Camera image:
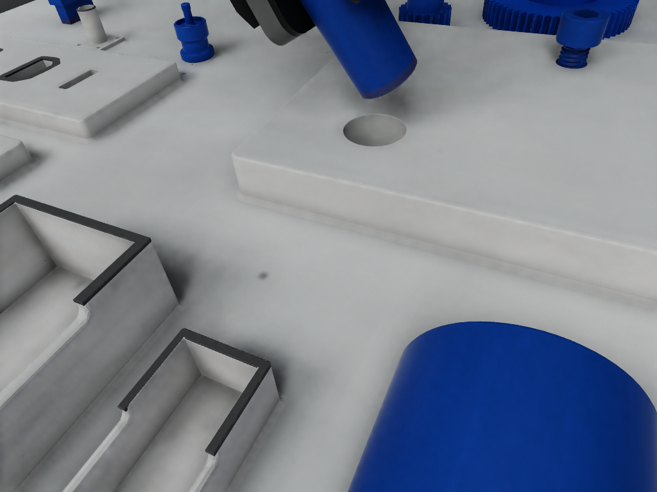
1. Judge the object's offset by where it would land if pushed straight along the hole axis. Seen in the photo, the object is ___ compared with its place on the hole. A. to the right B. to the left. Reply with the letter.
A
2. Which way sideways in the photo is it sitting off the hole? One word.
right
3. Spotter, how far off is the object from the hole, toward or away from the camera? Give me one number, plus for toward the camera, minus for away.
-2.0 mm
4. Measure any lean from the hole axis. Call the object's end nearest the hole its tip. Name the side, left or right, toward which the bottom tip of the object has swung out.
right
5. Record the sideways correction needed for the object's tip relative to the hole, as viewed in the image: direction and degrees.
Left, 30.1°
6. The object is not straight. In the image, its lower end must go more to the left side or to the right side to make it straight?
left
